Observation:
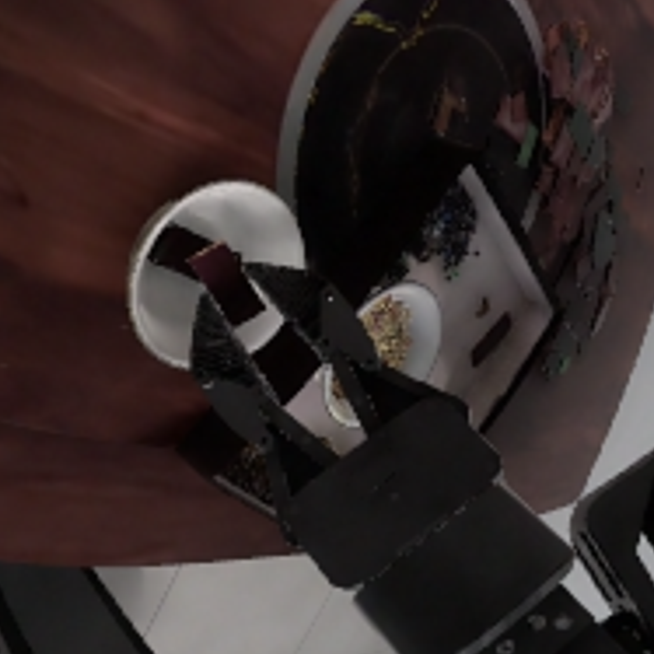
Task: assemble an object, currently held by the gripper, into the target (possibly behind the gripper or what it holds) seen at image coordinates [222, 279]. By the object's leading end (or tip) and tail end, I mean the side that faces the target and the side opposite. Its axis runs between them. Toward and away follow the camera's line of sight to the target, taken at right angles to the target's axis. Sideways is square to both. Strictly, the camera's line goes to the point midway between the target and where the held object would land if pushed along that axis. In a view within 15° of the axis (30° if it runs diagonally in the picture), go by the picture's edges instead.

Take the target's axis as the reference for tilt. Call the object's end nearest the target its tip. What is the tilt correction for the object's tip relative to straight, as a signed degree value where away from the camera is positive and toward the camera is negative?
-9°
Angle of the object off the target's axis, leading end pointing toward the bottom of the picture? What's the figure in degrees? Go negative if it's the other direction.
-12
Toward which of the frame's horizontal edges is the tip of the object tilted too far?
Toward the top edge
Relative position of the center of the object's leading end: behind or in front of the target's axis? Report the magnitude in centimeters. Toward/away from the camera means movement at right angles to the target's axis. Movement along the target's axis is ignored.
Unclear from this view: somewhere between 0.80 cm in front and 0.20 cm behind. I'd look again from closer, or from another side.
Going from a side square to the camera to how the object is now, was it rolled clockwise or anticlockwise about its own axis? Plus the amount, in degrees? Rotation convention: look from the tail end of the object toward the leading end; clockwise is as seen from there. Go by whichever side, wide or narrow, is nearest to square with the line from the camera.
Clockwise, 3°
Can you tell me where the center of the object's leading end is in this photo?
(228, 284)
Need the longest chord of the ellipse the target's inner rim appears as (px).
185 px
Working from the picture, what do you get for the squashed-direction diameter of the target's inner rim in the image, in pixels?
147 px
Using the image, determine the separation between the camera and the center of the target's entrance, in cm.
37.9 cm
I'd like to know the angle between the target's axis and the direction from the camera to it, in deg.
38°
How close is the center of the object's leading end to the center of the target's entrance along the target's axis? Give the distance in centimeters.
Unclear at this size: about 0.00 to 1.50 cm. A closer look would settle it.
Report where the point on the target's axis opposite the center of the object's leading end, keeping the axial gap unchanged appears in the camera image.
(230, 284)
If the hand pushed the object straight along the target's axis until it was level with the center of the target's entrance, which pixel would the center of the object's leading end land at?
(220, 279)
